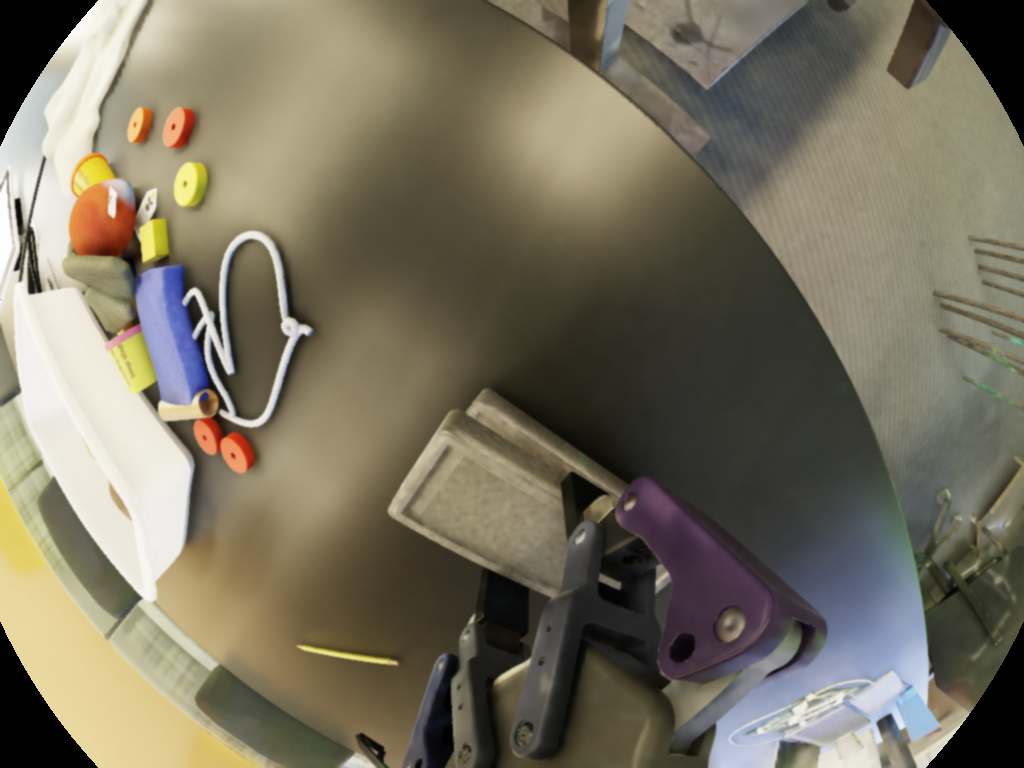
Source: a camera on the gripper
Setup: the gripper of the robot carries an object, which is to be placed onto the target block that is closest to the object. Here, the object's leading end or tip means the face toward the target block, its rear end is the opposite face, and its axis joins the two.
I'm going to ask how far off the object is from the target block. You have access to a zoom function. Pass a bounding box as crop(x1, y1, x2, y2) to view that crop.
crop(320, 338, 750, 768)
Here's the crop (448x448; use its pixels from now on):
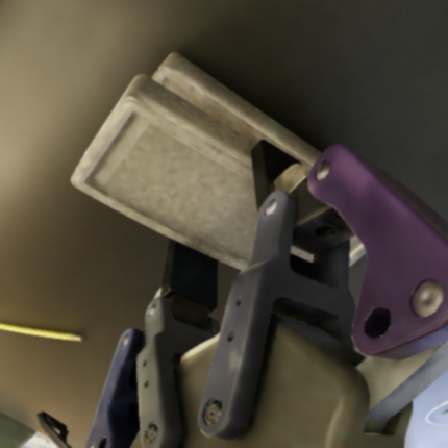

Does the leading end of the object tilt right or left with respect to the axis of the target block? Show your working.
Leading end at (233, 182)
20 mm back along its center line: (235, 211)
If it were straight, that would be at (228, 212)
The difference has a component of 6.4 px right
At about 2.44 px/mm, that's 6.4 / 2.44 = 2.6 mm
Its rear end leans asin(2.6 / 20) = 7° that way, so its leading end points left
=> left

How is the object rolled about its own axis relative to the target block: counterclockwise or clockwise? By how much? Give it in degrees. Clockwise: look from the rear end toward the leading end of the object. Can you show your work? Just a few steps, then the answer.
Across its leading end, its midline runs from (113, 112) to (329, 232)
Matched to the target block, that would run from (113, 112) to (329, 232)
So it's rolled about 0°
=> 0°

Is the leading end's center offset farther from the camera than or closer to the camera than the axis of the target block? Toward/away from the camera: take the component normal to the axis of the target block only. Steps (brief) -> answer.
Leading end at (233, 182), target block at (239, 167)
Gap along the axis ≈ 25.1 mm
Pushed straight on, it lands at (237, 151)
Its miss has a component of 15.5 px closer to the camera
Scale that way ≈ 1.58 px/mm
Offset = 15.5 / 1.58 = 9.8 mm
=> closer

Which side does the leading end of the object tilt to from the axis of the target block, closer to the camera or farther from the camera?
farther

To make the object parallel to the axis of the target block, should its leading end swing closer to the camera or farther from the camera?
closer
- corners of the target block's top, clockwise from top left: (161, 62), (358, 195), (298, 244), (114, 130)
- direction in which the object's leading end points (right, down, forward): [0.02, -0.32, 0.95]
